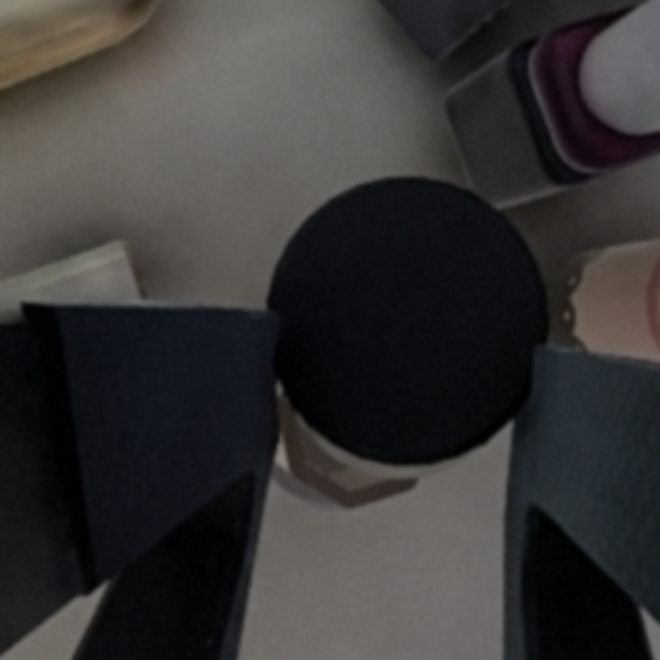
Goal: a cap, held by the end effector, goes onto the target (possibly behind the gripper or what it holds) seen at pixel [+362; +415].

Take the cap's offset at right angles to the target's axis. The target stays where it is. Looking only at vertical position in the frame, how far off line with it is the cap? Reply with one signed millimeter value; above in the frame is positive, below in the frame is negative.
+6 mm

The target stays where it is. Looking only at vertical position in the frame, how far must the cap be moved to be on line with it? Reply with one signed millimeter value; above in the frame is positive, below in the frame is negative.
-6 mm

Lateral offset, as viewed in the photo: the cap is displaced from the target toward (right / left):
Right

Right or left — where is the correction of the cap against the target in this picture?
Left

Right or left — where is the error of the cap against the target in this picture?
Right

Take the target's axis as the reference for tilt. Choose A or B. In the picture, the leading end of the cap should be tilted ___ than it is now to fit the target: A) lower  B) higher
B

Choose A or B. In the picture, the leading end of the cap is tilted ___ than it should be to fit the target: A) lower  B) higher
A

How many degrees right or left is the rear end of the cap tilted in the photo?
11.7° left.
